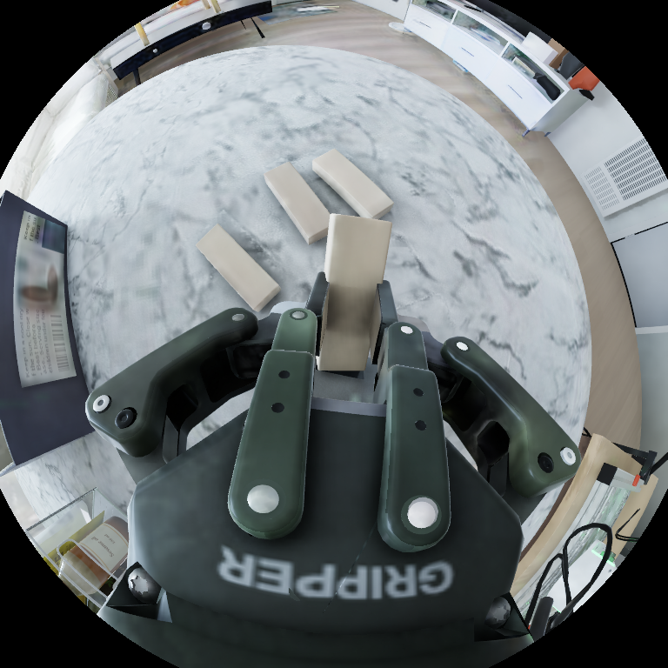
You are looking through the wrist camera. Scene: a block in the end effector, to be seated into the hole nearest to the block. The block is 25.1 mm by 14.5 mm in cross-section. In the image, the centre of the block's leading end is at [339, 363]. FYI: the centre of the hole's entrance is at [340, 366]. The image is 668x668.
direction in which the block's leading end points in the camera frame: [-0.11, 0.88, 0.45]
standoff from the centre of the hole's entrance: 1.7 mm
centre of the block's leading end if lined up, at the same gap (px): [341, 363]
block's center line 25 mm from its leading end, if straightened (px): [351, 322]
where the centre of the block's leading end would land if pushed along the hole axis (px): [339, 366]

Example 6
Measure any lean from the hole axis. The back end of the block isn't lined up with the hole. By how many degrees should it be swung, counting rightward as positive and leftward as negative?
+6°

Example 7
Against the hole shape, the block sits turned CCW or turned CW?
CCW

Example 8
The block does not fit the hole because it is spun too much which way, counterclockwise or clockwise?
counterclockwise

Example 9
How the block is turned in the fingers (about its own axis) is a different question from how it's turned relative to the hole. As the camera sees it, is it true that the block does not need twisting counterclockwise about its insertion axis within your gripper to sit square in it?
Yes

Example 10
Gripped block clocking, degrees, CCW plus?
+12°

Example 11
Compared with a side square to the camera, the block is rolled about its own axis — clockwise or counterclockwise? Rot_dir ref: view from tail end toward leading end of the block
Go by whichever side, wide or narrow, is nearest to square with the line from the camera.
counterclockwise
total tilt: 6°
